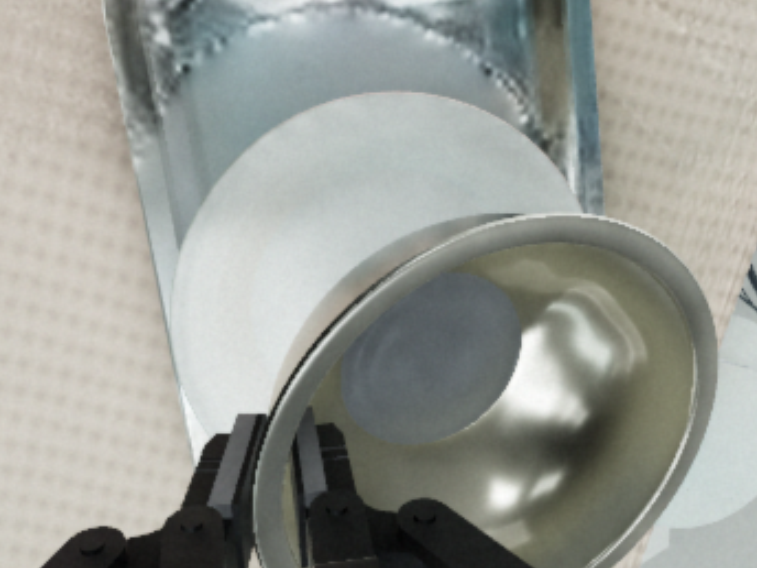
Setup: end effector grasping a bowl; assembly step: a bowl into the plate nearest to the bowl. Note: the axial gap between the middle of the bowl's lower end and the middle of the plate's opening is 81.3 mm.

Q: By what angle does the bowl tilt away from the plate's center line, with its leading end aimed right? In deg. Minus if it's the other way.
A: -9

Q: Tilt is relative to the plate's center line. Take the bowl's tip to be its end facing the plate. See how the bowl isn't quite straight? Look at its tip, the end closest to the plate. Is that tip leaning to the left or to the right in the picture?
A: Left

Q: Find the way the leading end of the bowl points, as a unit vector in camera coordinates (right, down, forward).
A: [-0.40, -0.42, 0.81]

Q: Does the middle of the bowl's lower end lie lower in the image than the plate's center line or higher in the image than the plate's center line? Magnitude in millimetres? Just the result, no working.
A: 6.7 mm higher

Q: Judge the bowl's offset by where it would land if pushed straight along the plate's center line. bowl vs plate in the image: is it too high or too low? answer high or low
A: high

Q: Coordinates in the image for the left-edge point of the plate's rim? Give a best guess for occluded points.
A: (184, 332)

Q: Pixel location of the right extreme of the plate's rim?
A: (592, 306)

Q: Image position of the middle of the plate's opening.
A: (401, 318)

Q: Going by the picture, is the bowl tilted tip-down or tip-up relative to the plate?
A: tip-up

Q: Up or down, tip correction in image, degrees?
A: Down 13°

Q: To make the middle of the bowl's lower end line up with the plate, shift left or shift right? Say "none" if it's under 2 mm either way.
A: Right

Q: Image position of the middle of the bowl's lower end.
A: (433, 360)

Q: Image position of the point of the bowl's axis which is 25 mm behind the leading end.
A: (466, 402)

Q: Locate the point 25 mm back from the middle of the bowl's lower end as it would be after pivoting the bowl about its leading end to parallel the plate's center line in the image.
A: (454, 385)

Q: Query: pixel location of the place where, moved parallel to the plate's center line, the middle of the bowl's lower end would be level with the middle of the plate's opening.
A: (386, 304)
